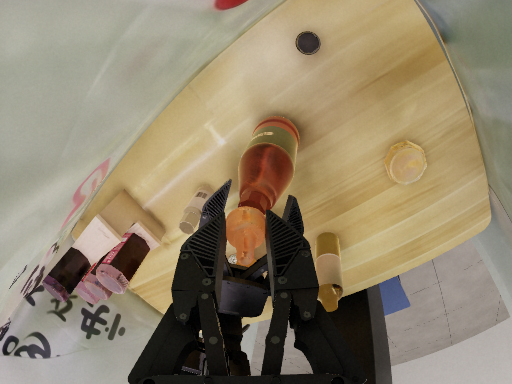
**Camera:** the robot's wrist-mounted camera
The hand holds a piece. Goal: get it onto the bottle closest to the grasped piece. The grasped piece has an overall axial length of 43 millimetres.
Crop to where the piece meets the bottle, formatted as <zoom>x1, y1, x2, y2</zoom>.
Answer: <zoom>180, 170, 300, 290</zoom>
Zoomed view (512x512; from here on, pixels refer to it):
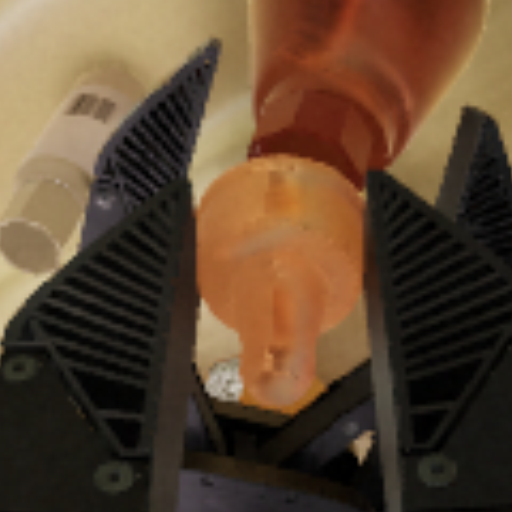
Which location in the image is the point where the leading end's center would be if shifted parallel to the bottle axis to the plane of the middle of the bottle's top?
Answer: (301, 168)
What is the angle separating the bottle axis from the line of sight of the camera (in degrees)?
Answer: 38 degrees
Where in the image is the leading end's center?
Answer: (281, 226)
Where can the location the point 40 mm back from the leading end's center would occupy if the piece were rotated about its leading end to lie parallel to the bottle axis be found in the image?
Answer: (228, 383)
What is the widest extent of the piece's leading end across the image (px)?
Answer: 175 px
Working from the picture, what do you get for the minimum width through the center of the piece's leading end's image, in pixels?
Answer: 137 px
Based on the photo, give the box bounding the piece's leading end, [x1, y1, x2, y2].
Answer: [194, 153, 369, 291]
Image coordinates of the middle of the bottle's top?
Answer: (301, 178)
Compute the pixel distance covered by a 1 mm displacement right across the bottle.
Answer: 5.0
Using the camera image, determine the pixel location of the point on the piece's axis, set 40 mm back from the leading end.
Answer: (278, 382)
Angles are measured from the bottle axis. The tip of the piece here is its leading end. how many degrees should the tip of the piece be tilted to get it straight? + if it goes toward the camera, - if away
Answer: +4°
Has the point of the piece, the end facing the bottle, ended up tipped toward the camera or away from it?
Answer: Away from it
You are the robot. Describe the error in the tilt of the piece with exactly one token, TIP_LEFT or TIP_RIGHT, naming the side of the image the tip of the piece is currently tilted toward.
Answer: TIP_LEFT
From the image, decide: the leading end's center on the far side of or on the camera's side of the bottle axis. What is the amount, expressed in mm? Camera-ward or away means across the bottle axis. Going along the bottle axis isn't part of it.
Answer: Camera's side, 2.3 mm
